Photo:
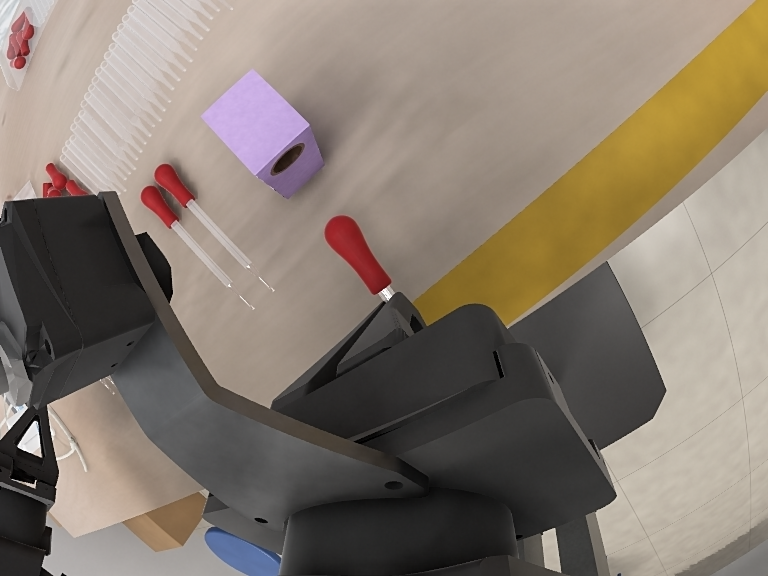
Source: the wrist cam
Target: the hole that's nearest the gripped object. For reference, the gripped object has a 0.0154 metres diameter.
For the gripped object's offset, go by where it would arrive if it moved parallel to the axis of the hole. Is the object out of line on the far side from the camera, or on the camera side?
On the far side from the camera, 4 mm.
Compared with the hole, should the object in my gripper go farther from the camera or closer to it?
It should go closer to the camera.
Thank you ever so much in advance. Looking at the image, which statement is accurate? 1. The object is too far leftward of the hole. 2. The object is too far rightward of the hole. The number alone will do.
1
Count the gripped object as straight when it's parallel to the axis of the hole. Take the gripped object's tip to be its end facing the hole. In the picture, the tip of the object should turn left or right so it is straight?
left
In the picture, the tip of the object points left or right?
right
